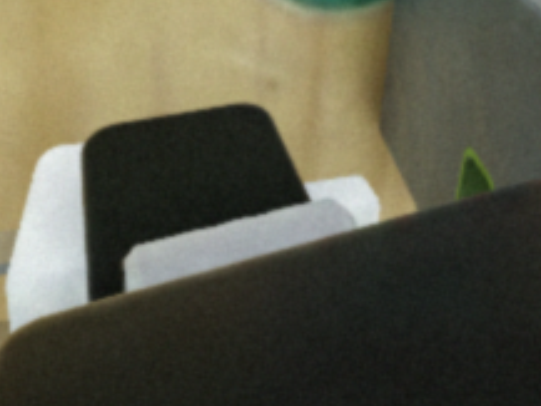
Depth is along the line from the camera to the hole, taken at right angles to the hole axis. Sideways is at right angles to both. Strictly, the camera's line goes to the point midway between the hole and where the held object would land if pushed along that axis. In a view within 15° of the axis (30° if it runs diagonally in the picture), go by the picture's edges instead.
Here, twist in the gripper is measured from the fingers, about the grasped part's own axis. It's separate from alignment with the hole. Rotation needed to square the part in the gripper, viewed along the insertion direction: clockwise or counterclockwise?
Clockwise
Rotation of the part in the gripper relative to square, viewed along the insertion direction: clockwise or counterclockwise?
Counterclockwise
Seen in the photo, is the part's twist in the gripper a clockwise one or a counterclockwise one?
It's a counterclockwise twist.
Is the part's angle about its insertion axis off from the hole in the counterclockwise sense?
Yes.
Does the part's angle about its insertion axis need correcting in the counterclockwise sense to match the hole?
No.
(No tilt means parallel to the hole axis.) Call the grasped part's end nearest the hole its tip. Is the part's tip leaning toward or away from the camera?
It's leaning away from the camera.
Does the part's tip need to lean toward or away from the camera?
It needs to lean toward the camera.
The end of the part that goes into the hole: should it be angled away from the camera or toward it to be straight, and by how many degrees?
Toward the camera, 4°
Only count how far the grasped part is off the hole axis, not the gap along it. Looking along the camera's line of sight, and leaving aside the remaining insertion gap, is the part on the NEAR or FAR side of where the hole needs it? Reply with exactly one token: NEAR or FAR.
NEAR
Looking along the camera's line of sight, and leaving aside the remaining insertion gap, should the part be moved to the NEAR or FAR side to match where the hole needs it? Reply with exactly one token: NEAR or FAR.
FAR
